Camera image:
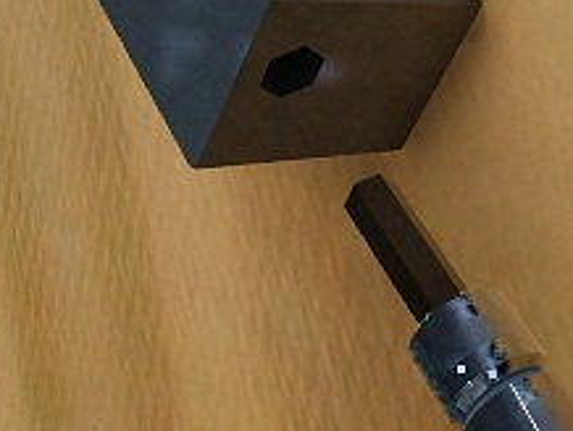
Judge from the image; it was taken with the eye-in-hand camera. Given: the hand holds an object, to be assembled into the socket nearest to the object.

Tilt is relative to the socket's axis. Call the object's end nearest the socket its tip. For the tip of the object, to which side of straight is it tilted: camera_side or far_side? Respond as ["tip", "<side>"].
["tip", "far_side"]
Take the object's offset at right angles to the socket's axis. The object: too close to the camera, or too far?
Too far
